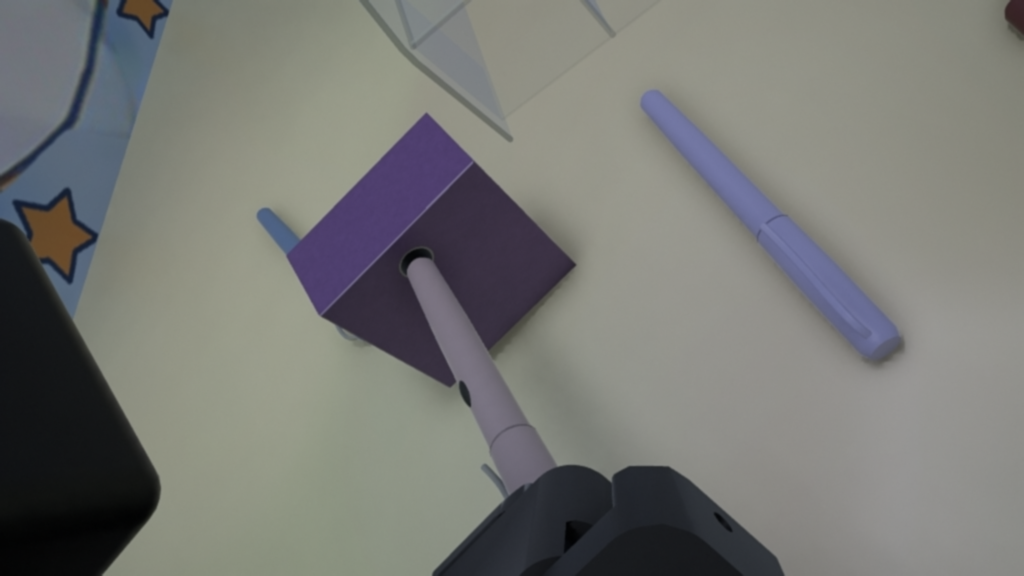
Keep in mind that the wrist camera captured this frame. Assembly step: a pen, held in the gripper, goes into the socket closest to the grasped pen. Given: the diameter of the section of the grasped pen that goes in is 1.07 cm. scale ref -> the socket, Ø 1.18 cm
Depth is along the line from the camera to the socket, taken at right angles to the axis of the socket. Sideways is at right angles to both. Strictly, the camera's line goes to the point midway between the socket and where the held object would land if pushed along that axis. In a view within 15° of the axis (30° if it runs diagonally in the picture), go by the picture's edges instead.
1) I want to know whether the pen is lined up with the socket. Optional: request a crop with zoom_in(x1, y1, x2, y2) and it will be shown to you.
zoom_in(370, 180, 530, 340)
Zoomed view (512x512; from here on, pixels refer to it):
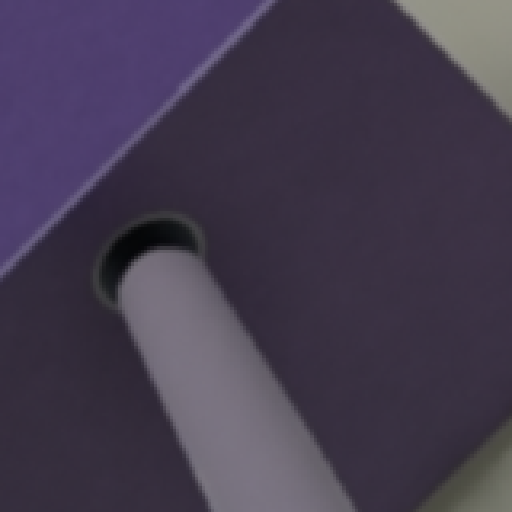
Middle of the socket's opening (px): [149, 263]
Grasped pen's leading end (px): [159, 279]
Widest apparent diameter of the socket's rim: 109 px
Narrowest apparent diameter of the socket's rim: 78 px
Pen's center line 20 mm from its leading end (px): [215, 385]
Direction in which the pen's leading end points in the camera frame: [-0.37, -0.55, 0.75]
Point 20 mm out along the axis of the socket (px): [230, 373]
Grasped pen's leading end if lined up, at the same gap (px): [179, 304]
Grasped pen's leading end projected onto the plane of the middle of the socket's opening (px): [129, 238]
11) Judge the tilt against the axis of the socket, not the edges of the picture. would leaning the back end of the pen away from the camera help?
yes
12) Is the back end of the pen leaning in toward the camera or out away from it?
toward
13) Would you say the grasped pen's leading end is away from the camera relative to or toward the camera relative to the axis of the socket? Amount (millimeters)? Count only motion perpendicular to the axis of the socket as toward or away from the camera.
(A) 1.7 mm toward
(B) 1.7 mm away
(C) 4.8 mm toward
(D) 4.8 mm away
C
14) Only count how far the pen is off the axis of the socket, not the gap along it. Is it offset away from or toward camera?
Toward
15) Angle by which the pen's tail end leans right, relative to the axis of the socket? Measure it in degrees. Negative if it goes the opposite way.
-5.0
